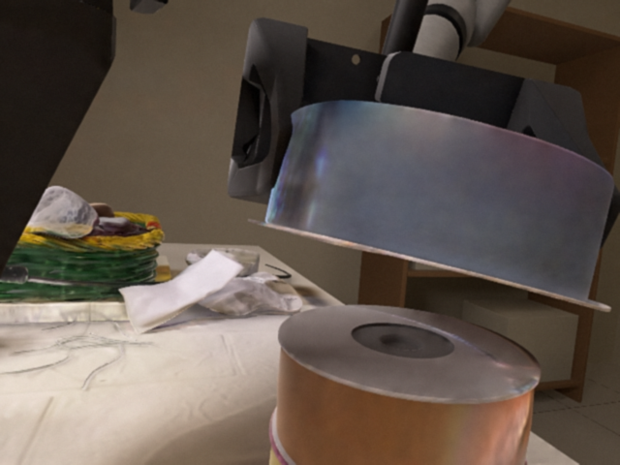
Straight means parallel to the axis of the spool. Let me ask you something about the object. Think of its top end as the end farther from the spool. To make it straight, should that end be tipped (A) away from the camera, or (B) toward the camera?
B
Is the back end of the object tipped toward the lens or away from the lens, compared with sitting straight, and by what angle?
Away from the lens, 7°
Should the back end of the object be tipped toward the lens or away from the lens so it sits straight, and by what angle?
Toward the lens, 7°
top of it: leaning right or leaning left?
right
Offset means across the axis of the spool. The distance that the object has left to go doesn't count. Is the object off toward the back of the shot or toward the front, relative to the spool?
Toward the front
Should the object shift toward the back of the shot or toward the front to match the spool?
Toward the back
